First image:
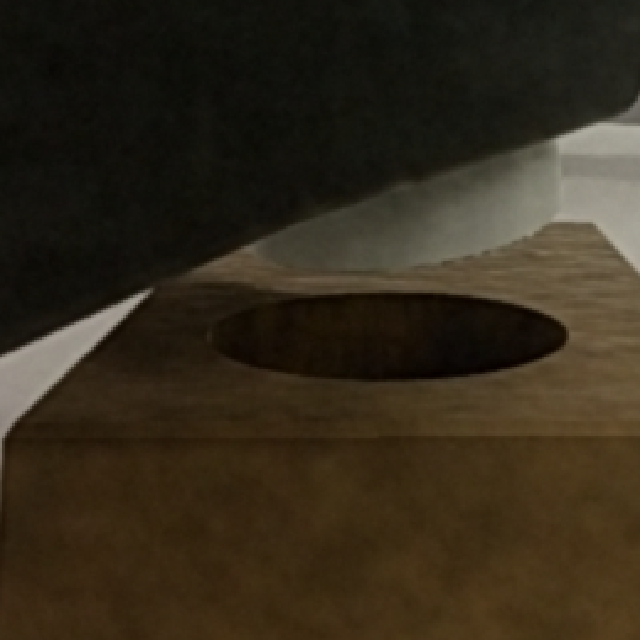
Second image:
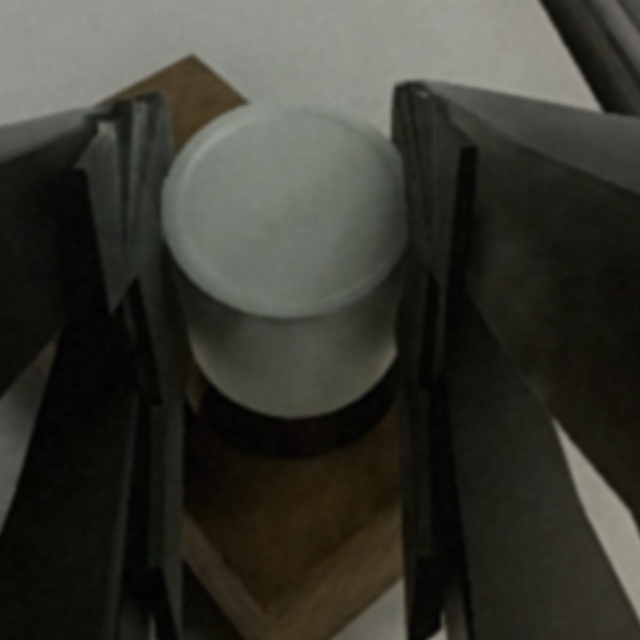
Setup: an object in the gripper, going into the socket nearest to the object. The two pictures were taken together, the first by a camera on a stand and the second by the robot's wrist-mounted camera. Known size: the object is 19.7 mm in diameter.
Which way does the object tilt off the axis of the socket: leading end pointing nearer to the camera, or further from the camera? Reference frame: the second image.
further
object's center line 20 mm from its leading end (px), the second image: (288, 206)
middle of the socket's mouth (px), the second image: (292, 357)
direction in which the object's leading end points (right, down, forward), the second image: [0.01, 0.47, 0.88]
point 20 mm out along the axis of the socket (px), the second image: (282, 225)
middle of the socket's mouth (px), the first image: (390, 329)
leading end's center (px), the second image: (295, 314)
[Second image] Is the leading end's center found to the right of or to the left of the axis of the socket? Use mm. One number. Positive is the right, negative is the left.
0.5
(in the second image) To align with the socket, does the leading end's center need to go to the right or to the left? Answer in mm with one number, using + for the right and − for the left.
-0.5
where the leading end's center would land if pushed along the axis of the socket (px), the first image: (399, 330)
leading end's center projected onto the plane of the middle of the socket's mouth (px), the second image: (297, 355)
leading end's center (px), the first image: (402, 214)
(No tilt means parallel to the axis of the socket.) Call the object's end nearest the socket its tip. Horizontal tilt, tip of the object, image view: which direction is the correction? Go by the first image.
Left
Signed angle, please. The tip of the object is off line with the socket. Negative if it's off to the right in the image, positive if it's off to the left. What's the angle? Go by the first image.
-7°
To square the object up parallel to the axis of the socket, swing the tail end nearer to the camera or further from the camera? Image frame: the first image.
further
